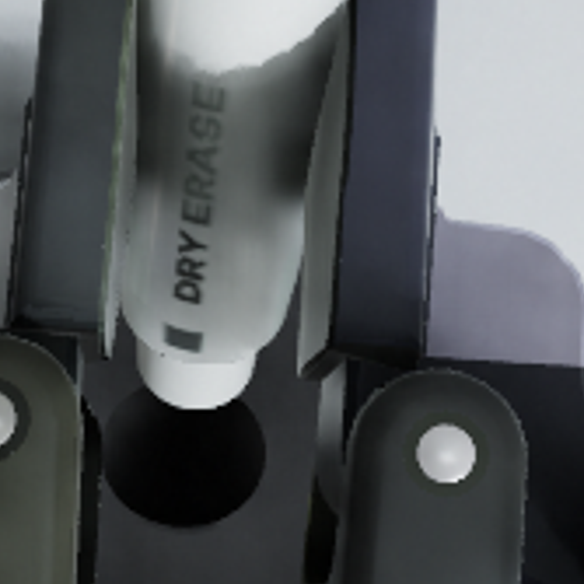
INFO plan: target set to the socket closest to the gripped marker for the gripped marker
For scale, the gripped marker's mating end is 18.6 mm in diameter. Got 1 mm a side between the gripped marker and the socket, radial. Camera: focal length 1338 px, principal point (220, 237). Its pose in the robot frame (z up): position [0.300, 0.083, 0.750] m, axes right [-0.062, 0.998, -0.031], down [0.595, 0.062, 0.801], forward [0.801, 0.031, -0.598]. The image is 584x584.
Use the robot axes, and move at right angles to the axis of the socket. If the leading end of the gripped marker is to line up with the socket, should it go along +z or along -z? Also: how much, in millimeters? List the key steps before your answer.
Move right ≈ -0.5 mm, along [0.00, 1.00, 0.03]
Move farther from the camera ≈ -1.9 mm, along [0.00, 0.03, -1.00]
z: -0.5 × 0.03 + -1.9 × -1.0 = 1.9 mm
Answer: 1.9 mm +z

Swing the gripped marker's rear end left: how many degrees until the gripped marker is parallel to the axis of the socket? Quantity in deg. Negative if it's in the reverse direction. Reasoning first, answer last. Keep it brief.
Leading end at (194, 362)
50 mm back along its center line: (233, 54)
If it were straight, that would be at (223, 52)
The difference has a component of 10.3 px right
At about 11.91 px/mm, that's 10.3 / 11.91 = 0.9 mm
Its rear end leans asin(0.9 / 50) = 1° that way, so its leading end points left
Answer: 1

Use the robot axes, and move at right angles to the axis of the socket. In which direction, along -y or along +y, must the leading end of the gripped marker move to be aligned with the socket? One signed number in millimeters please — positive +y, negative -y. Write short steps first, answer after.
Move right ≈ -0.5 mm, along [0.00, 1.00, 0.03]
Move farther from the camera ≈ -1.9 mm, along [0.00, 0.03, -1.00]
y: -0.5 × 1.0 + -1.9 × 0.03 = -0.6 mm
Answer: -0.6

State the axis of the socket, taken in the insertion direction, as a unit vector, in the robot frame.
[1.00, 0.00, 0.00]

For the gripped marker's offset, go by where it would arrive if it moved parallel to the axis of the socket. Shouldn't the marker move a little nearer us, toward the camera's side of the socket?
Yes

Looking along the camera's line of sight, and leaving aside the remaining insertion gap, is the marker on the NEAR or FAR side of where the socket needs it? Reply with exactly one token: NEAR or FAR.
FAR

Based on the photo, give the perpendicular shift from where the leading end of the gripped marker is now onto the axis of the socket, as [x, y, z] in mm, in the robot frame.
[0.0, -0.5, 1.9]

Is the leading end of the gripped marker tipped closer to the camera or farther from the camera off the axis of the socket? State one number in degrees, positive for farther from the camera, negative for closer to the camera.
0
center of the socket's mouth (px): (183, 449)
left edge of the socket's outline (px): (100, 442)
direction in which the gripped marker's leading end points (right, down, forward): [-0.08, 0.59, 0.80]
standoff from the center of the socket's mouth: 17.8 mm
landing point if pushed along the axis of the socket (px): (188, 436)
